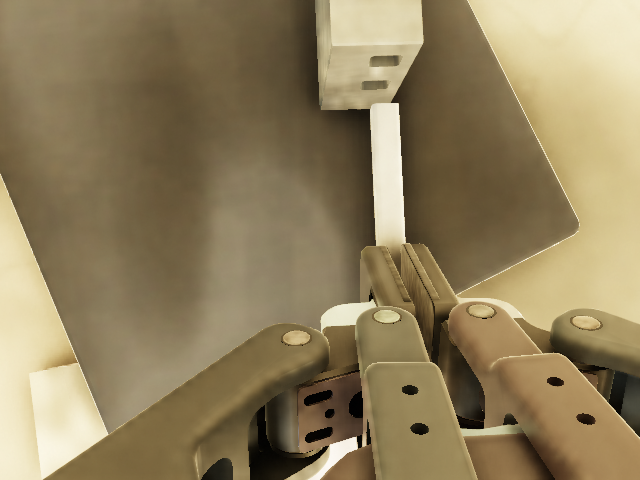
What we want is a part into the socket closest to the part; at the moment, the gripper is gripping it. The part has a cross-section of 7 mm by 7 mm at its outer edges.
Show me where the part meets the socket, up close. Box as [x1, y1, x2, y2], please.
[300, 60, 470, 230]
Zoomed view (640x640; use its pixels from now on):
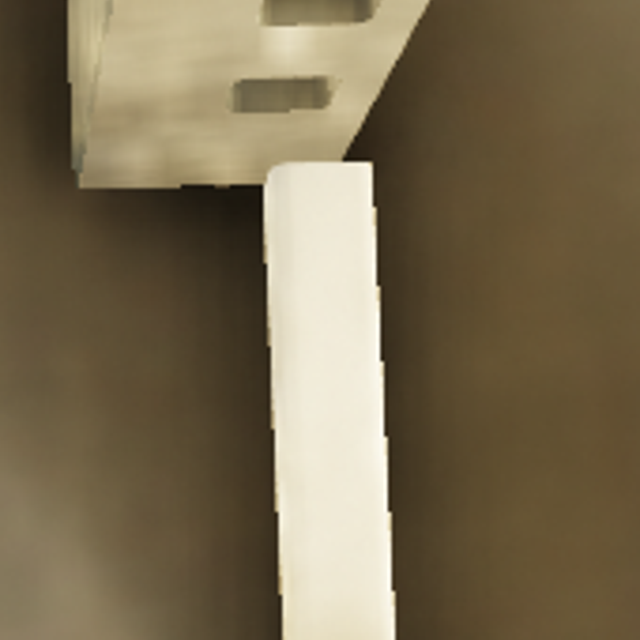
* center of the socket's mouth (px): [281, 94]
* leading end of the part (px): [316, 177]
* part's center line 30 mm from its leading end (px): [336, 597]
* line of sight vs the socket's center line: 72.4°
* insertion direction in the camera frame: [-0.04, -1.00, 0.08]
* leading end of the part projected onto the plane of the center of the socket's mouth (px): [312, 93]
